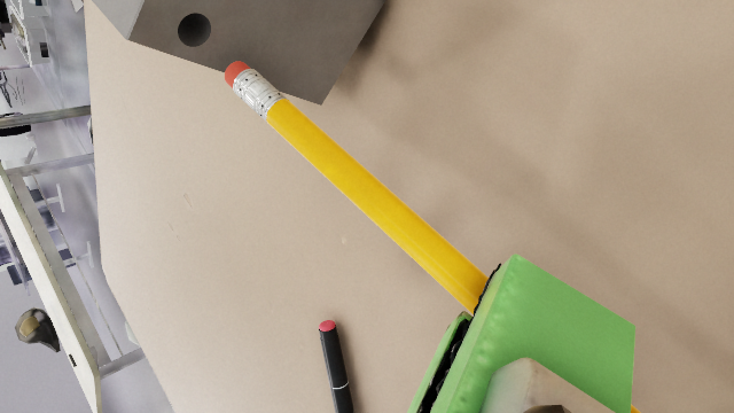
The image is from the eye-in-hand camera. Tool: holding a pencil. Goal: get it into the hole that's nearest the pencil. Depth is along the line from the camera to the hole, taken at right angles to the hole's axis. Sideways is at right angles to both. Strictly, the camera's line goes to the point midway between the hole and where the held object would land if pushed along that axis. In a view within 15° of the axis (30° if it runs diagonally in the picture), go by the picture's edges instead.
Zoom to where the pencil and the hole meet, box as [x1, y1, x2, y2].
[130, 0, 330, 200]
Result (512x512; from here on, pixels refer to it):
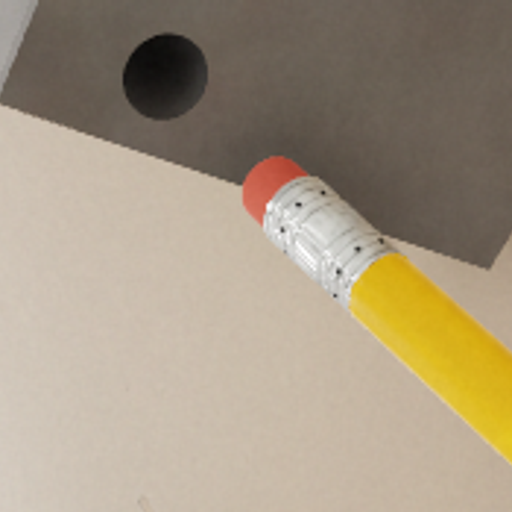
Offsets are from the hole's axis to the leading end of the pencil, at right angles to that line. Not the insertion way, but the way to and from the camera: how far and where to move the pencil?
5 mm closer to the camera
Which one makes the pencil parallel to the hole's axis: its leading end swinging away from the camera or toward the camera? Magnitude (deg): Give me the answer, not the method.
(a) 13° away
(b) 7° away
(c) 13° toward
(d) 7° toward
b
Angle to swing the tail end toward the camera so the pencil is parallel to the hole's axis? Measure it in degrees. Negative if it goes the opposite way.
7
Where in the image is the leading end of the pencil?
x=267, y=184
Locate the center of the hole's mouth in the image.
x=166, y=77
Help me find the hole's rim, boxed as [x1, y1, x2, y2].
[122, 33, 207, 120]
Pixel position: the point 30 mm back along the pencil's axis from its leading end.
x=478, y=378
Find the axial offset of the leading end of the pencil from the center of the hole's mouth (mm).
13 mm
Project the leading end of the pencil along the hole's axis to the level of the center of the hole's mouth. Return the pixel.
x=197, y=115
